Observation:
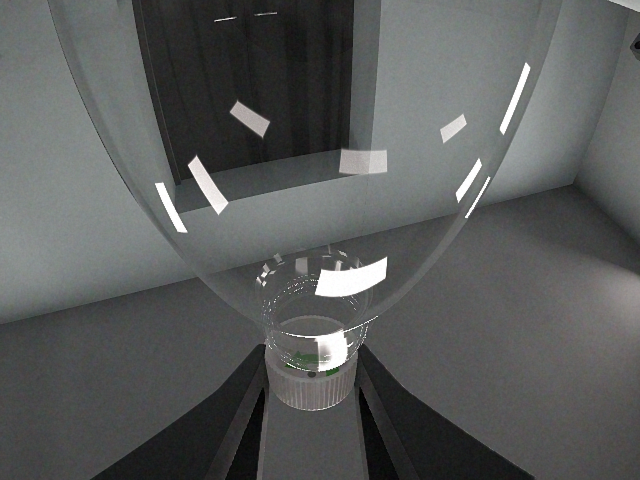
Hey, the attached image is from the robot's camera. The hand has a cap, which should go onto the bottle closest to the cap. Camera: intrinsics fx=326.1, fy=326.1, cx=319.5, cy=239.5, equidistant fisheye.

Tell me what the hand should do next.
Swing the cap's rear end 17° away from the camera, pivoting on its leading end. Shift the cap 2 mm right and 2 mm towards the camera. Then slide it straight on.
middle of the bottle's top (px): x=315, y=328
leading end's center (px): x=311, y=345
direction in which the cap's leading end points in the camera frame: [0.01, -0.89, -0.46]
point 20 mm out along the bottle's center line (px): x=316, y=357
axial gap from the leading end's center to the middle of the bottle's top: 14 mm
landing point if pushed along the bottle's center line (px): x=309, y=324
